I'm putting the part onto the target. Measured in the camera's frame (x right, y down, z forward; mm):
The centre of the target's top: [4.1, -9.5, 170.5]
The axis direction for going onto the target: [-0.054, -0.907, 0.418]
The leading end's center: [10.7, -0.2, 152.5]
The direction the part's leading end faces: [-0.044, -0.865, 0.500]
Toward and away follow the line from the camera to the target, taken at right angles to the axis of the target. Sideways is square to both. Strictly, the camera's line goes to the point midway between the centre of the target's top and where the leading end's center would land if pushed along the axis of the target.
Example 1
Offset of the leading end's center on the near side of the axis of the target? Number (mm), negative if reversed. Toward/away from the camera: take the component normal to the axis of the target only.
12.0
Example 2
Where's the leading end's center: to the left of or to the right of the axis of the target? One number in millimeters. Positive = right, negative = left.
6.7
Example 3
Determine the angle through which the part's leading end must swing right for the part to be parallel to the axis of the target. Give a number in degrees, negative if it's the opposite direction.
0
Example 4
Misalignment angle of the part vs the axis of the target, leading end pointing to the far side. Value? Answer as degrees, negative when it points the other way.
5
